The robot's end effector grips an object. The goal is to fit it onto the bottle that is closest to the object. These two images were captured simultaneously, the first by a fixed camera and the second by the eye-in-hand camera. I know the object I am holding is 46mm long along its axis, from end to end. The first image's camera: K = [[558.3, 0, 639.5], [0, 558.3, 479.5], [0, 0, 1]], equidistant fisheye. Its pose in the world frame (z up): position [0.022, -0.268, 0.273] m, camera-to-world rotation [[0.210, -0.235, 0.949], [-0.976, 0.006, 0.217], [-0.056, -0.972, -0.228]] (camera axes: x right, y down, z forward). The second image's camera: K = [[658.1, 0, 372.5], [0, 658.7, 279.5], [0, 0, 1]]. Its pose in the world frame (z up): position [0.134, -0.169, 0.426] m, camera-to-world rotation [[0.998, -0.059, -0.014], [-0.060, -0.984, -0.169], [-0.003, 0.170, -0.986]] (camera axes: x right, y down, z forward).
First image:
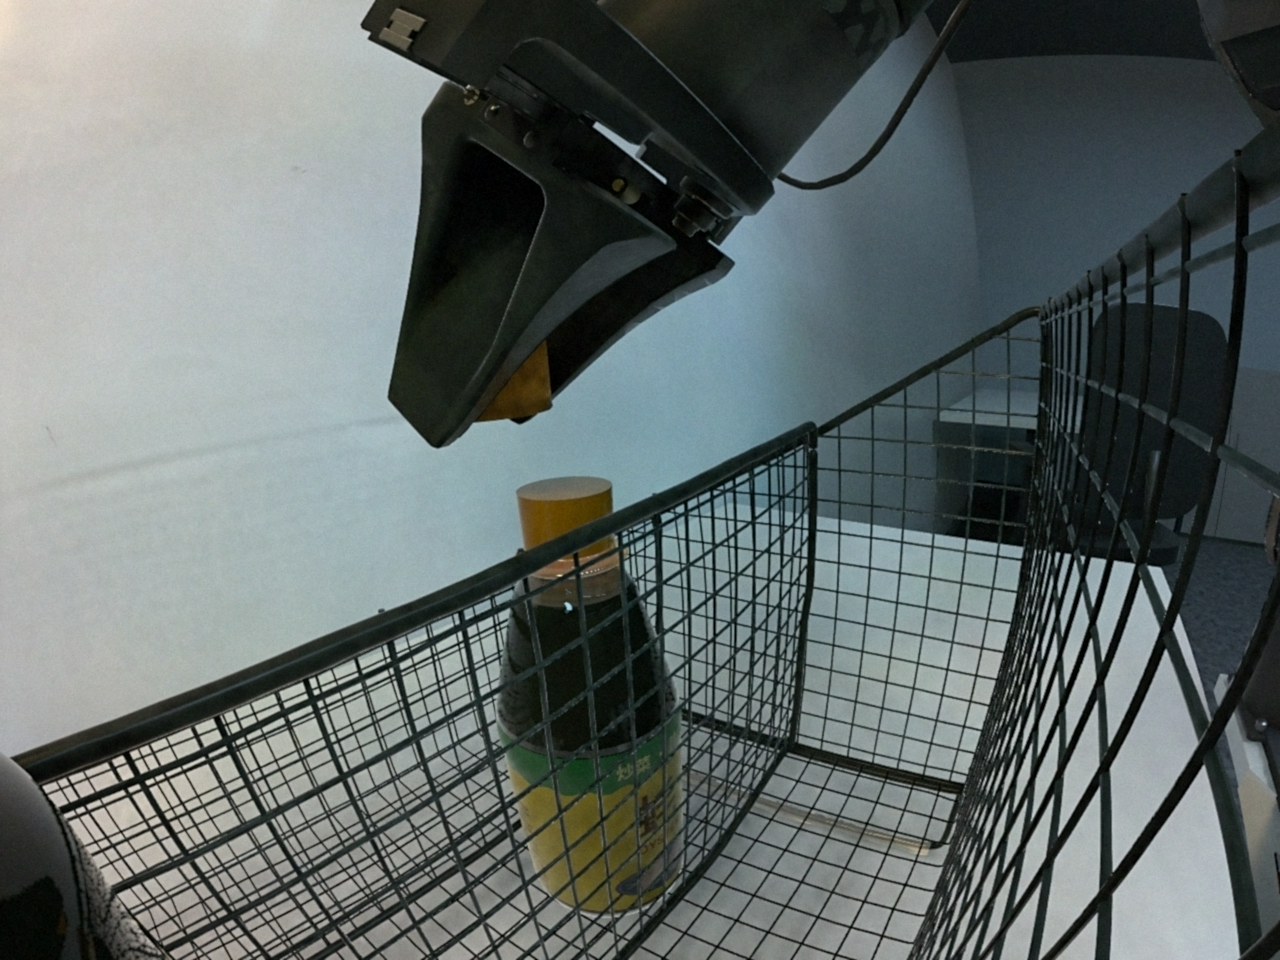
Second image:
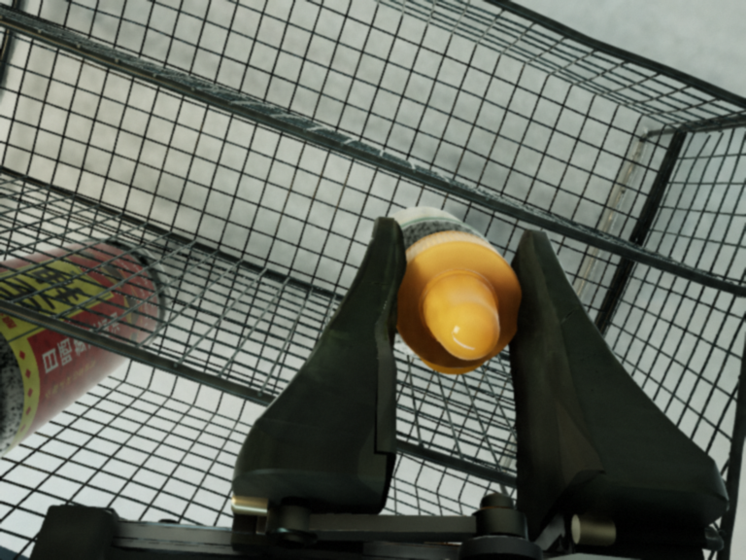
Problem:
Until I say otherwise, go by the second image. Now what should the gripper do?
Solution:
Move the object 3.9 mm right and 16.4 mm down in the image. Then push it straight on.
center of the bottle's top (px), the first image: (563, 487)
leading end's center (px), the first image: (494, 413)
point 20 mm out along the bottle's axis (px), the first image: (557, 410)
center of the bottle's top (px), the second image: (454, 333)
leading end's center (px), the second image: (450, 290)
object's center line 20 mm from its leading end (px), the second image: (458, 307)
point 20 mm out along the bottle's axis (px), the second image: (463, 352)
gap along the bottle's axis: 20.3 mm
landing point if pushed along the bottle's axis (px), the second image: (442, 277)
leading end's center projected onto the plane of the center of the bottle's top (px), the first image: (502, 489)
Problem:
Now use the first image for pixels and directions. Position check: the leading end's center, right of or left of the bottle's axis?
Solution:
left
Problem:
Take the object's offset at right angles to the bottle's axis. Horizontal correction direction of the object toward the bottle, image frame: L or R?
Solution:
R
